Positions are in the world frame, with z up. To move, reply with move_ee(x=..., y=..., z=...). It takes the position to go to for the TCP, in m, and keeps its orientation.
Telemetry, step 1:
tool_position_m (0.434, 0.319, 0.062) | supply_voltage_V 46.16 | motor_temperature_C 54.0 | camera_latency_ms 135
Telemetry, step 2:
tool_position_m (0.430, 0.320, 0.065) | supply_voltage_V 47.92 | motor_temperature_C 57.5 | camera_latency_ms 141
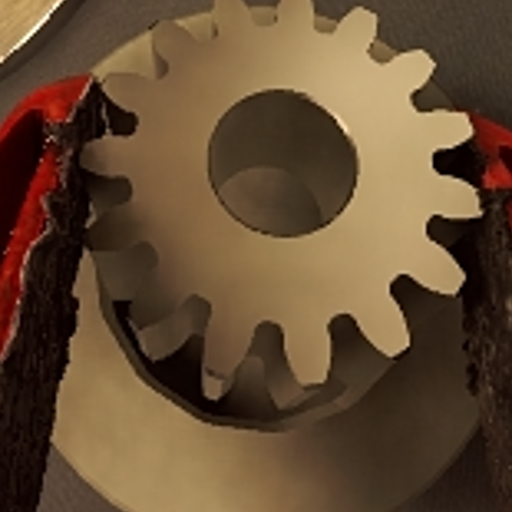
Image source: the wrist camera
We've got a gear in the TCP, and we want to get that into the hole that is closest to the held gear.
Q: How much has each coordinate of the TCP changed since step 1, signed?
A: (-0.004, 0.001, 0.003)
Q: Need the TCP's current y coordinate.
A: 0.320 m
